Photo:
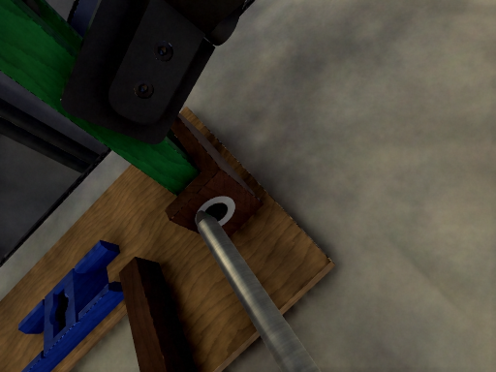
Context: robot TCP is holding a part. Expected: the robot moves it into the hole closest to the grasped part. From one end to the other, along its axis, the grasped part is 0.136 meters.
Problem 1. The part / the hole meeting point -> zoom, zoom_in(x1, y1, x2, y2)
zoom_in(150, 170, 250, 270)
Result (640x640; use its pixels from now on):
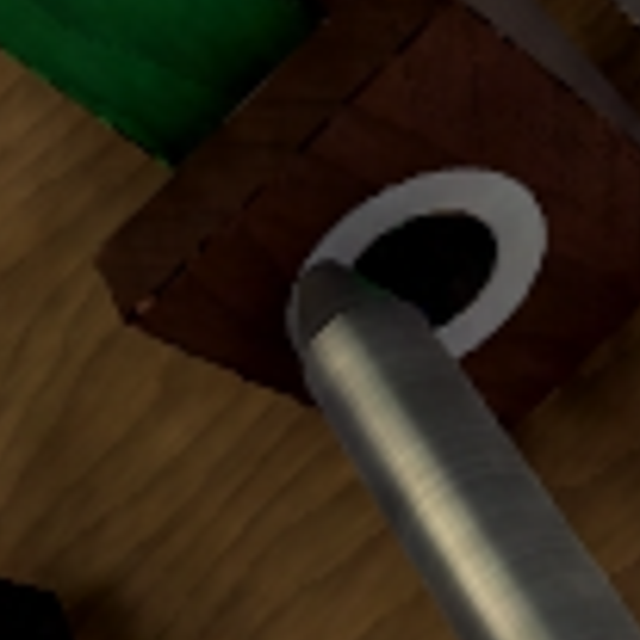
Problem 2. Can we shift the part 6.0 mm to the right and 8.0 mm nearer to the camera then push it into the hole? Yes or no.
No. That move goes the wrong way. Shift the part 6.0 mm to the right and 8.0 mm further from the camera. Then push it straight in.
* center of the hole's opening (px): (419, 279)
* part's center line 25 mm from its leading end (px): (484, 535)
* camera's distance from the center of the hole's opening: 12.6 cm
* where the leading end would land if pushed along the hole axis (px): (309, 263)
